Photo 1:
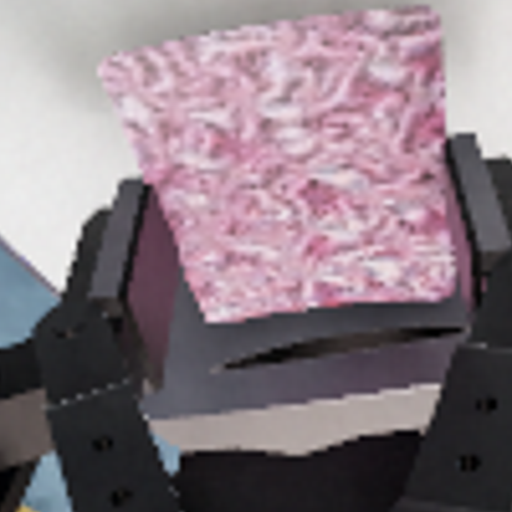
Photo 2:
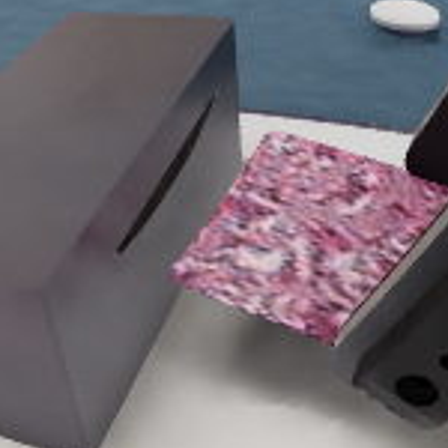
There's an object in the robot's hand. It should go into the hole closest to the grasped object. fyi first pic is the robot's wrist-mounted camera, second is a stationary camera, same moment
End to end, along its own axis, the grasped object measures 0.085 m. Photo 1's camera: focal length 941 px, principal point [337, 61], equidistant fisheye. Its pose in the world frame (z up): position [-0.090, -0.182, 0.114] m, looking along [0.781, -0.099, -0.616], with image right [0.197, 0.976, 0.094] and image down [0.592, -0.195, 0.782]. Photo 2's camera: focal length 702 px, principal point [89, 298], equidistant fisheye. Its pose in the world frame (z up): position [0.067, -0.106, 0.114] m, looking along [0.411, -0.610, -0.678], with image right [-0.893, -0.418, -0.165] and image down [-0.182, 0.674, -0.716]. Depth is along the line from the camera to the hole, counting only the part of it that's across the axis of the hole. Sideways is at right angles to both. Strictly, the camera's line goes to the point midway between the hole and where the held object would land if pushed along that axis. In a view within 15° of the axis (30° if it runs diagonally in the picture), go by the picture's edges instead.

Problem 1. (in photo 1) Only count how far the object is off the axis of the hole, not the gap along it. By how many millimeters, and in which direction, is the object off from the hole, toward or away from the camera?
4.6 mm away from the camera
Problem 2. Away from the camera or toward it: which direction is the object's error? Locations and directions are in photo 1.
Away from the camera.
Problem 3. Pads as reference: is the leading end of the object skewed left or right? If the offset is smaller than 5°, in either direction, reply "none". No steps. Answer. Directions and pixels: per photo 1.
none
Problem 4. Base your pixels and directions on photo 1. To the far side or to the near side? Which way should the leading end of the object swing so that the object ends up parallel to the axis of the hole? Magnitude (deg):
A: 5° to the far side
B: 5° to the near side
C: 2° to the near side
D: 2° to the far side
A
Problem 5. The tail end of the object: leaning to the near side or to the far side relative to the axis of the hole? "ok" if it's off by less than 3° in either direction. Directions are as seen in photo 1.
far side
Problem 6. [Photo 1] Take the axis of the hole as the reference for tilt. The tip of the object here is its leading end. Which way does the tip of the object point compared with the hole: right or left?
Left
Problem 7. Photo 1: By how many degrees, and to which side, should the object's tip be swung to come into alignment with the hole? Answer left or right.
8 degrees, right
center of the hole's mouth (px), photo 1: [340, 344]
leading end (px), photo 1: [330, 308]
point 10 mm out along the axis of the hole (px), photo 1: [331, 329]
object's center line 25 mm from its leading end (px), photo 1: [315, 246]
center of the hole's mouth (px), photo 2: [174, 169]
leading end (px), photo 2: [223, 197]
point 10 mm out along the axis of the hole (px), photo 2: [222, 175]
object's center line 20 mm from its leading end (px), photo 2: [317, 229]
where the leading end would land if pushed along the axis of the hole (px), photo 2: [176, 190]
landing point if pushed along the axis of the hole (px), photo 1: [339, 324]
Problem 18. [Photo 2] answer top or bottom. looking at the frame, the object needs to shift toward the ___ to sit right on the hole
top
